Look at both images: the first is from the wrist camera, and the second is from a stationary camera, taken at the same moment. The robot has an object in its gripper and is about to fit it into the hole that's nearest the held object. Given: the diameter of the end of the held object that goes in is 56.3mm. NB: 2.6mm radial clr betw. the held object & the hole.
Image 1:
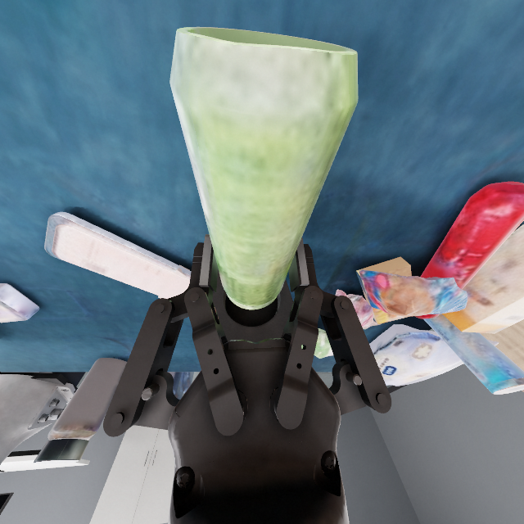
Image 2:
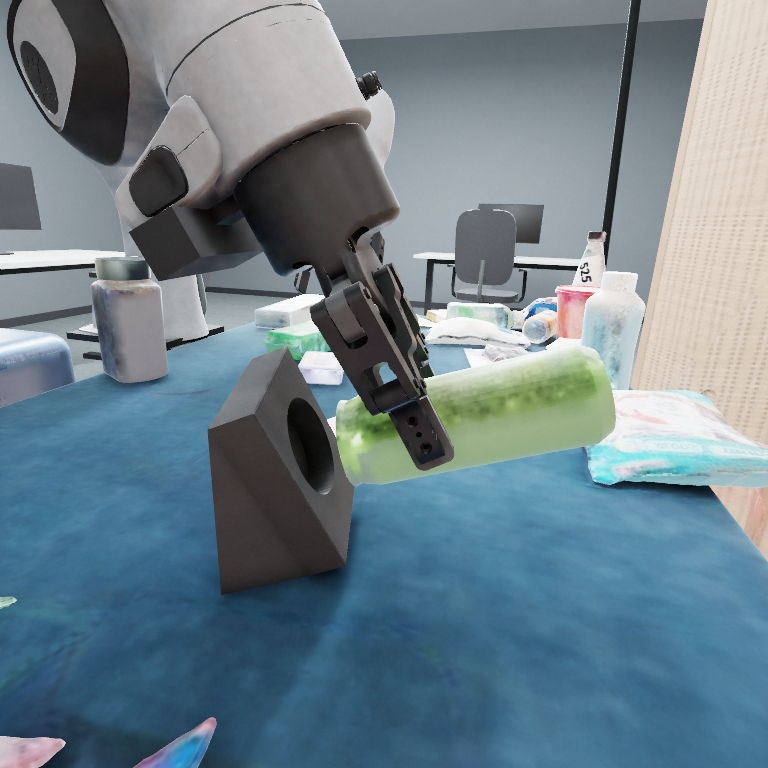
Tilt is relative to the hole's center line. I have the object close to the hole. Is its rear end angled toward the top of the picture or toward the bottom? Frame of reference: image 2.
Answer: Bottom

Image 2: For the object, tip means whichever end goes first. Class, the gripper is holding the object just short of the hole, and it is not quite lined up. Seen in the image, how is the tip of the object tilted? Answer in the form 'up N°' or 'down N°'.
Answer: up 6°

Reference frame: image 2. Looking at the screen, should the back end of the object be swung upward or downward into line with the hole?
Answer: upward

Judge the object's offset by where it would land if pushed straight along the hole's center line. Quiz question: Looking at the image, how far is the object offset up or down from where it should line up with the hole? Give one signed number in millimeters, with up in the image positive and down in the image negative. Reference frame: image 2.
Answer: -5.8 mm

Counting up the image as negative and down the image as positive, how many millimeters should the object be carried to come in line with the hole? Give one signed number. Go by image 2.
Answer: -5.8 mm

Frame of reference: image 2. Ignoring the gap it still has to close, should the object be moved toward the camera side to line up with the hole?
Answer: Yes

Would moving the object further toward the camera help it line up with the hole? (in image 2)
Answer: Yes

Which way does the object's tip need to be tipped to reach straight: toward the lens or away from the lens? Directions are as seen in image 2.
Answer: Away from the lens, by 2°.
